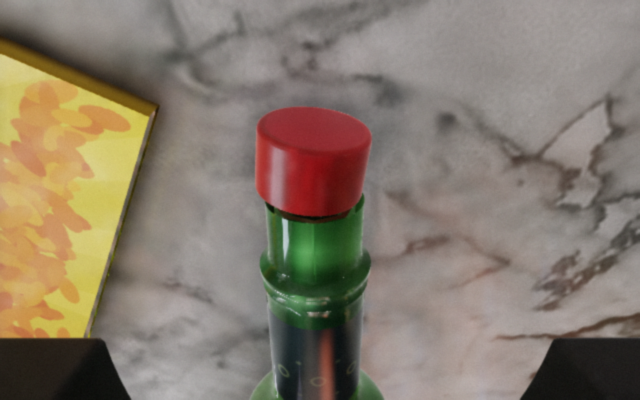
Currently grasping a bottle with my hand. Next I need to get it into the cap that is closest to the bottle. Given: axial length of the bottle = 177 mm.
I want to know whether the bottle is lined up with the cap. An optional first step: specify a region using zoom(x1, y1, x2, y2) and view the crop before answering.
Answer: zoom(140, 70, 470, 400)
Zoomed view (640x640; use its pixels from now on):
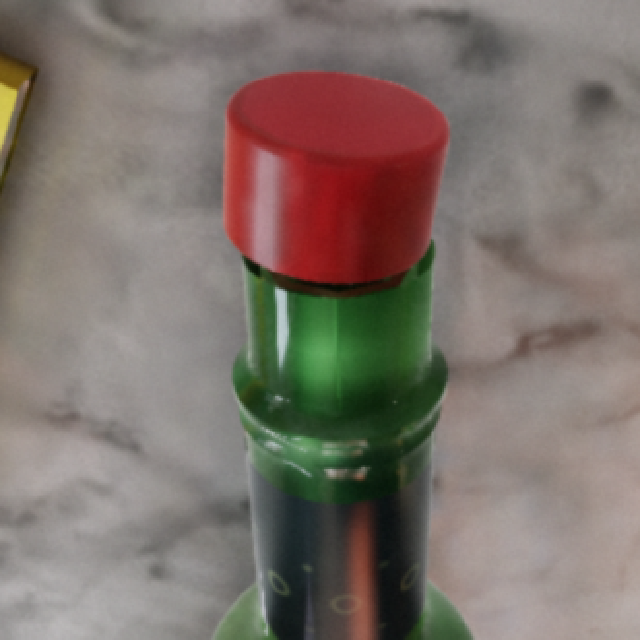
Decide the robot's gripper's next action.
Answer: Swing the bottle's tail end 6° left and 4° farther from the camera, pivoting on its leading end. Move the bottle 2 mm left. Then push it straight in.
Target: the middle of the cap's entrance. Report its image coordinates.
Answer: (327, 223)
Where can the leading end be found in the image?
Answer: (338, 246)
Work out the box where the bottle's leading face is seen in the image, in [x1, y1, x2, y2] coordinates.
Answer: [242, 205, 435, 297]
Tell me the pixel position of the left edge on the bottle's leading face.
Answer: (242, 245)
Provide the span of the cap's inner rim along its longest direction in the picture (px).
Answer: 201
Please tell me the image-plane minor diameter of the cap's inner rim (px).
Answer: 104
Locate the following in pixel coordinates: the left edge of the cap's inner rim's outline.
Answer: (227, 212)
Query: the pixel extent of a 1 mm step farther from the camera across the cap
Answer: 4.6
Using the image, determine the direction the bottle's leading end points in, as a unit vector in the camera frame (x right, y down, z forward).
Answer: [0.00, -0.88, -0.48]
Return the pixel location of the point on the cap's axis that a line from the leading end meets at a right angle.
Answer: (325, 247)
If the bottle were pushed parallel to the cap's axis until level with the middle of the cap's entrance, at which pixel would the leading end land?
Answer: (341, 223)
